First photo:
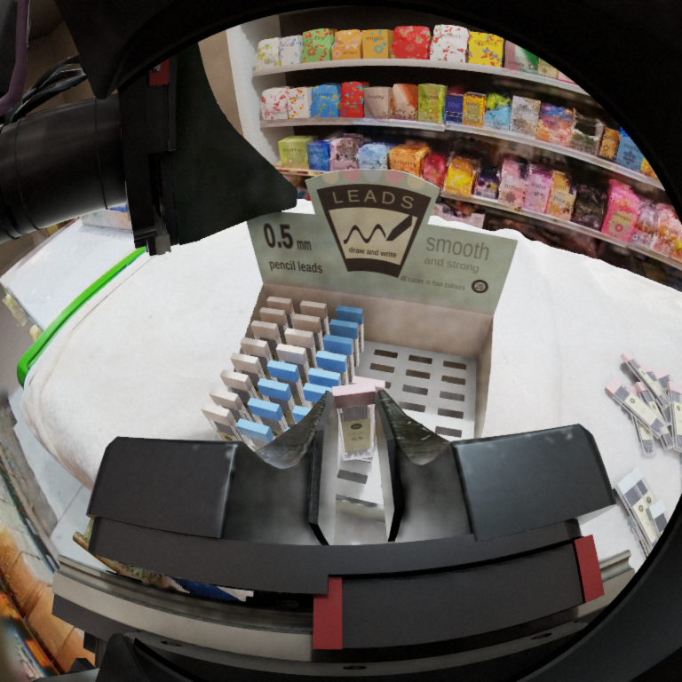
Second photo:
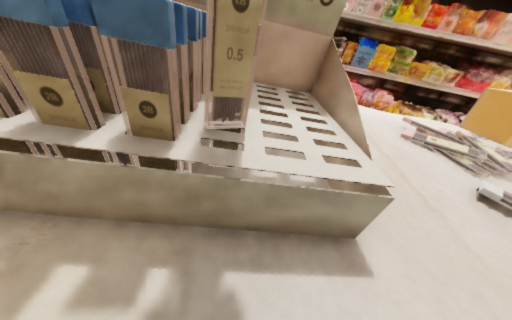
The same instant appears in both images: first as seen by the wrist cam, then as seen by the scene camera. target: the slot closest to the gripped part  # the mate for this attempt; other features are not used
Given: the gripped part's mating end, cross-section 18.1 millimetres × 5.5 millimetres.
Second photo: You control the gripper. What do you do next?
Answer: Turn the gripped part 21 degrees clockwise, as seen from its upper end. Then guide it straight in.
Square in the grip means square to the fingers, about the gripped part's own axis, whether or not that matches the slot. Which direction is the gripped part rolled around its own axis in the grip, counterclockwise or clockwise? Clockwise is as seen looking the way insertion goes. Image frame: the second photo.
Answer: Counterclockwise
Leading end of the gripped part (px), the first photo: [357, 455]
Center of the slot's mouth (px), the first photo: [358, 455]
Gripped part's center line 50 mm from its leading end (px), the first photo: [355, 415]
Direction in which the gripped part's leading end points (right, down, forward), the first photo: [0.06, 0.66, 0.75]
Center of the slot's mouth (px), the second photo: [226, 127]
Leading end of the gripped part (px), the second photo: [225, 125]
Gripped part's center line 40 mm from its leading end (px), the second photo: [236, 14]
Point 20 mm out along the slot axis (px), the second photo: [230, 82]
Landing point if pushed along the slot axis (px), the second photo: [225, 128]
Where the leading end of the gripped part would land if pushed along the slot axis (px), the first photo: [357, 456]
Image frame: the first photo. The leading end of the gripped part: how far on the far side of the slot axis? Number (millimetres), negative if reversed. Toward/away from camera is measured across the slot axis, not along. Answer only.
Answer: 0
